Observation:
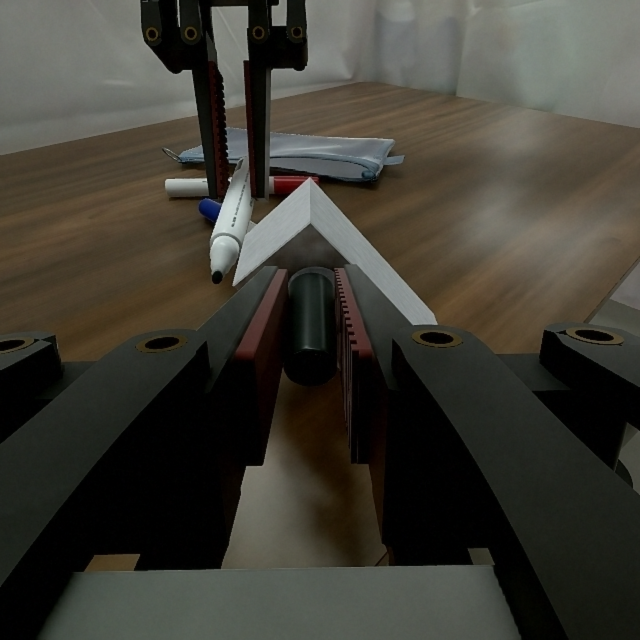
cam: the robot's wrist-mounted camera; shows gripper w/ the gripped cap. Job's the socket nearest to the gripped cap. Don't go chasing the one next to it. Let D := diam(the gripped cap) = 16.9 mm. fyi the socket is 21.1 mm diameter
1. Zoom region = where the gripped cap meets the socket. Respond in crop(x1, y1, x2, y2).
crop(220, 220, 390, 390)
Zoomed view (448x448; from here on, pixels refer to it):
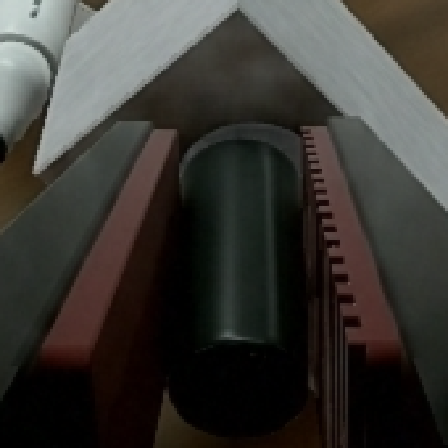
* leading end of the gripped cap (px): (240, 190)
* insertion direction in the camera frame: [-0.02, -0.66, 0.75]
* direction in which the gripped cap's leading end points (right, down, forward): [-0.01, -0.63, 0.78]
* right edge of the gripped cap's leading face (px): (303, 190)
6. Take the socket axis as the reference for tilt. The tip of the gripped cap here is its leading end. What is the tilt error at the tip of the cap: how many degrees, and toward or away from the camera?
2.4° away from the camera
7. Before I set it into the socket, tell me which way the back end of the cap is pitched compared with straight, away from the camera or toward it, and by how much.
Toward the camera by 2.4°
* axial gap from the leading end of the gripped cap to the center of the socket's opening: 0.4 cm
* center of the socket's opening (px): (251, 186)
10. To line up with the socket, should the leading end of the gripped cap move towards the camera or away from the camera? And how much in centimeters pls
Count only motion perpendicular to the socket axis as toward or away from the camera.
0.2 cm away
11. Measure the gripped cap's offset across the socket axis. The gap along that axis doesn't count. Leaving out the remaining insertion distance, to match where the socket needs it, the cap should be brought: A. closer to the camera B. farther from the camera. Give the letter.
B
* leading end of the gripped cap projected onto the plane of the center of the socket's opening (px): (240, 173)
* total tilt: 2.5°
